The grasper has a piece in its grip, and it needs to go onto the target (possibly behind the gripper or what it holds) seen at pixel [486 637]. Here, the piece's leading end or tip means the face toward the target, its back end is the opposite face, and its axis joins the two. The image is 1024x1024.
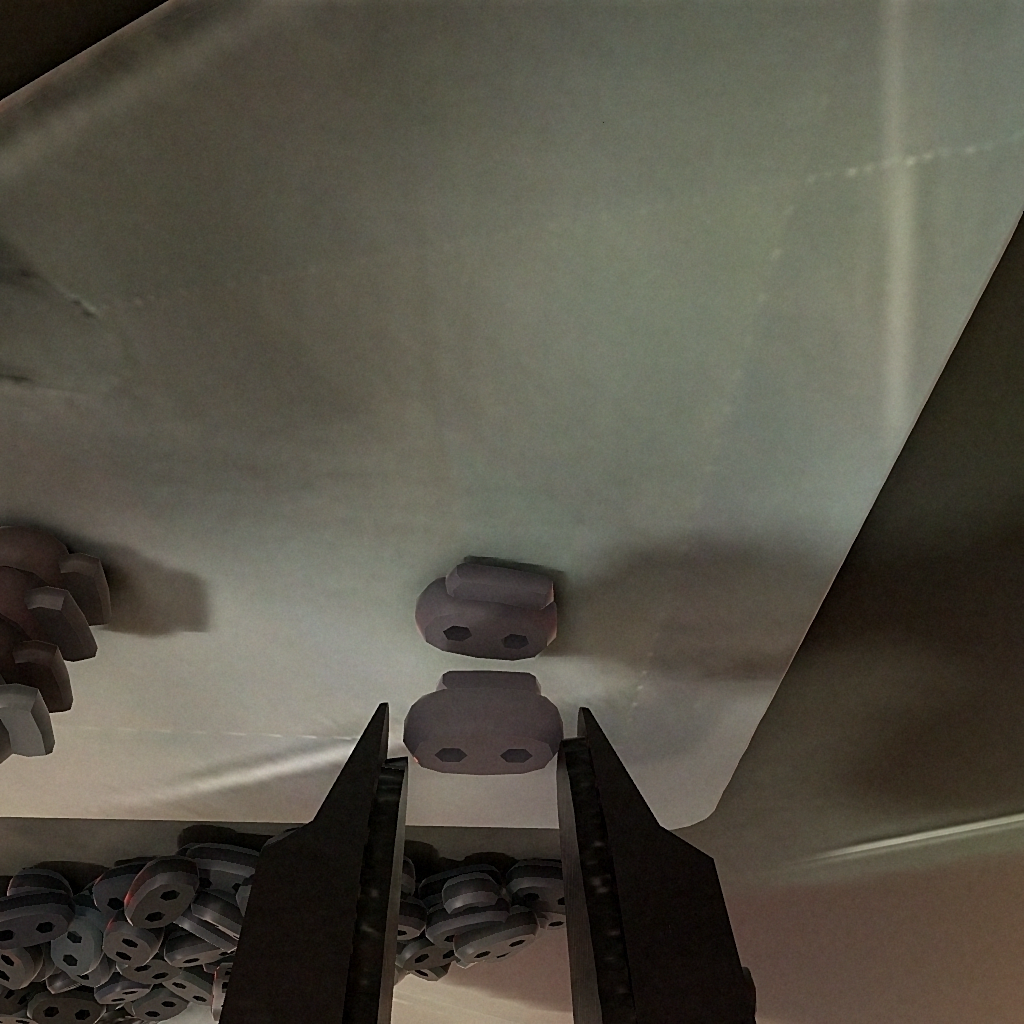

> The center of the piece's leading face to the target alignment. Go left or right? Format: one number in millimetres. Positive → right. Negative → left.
0
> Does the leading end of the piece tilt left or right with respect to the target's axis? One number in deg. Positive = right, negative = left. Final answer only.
-1
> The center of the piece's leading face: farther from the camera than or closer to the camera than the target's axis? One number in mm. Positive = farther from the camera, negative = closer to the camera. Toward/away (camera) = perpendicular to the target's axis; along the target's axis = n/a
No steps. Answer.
-2
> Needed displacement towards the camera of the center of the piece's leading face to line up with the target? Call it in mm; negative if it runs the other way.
-2
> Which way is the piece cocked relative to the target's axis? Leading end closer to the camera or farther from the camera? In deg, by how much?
farther, 1 degree
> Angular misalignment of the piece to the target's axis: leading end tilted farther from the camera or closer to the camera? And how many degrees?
farther, 1 degree
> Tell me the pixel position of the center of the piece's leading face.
[483, 709]
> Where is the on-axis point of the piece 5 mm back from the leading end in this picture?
[483, 741]
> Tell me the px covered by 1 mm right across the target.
6.6
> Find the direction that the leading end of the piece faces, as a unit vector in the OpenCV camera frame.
[-0.01, -0.76, 0.65]
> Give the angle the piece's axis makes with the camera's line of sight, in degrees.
60 degrees
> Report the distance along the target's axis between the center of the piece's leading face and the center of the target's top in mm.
13 mm
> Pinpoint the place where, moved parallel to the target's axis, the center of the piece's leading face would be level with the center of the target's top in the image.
[485, 630]
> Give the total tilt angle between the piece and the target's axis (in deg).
1 degree
